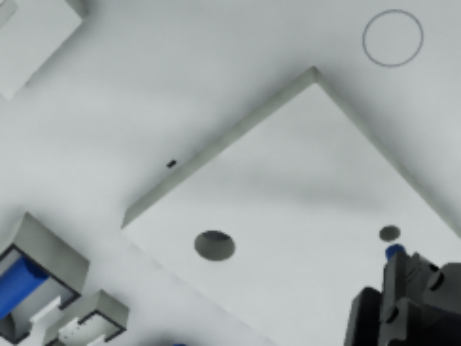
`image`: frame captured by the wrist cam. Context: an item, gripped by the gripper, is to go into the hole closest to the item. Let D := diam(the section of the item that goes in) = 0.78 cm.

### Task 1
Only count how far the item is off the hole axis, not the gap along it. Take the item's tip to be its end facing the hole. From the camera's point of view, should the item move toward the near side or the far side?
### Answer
Toward the far side.
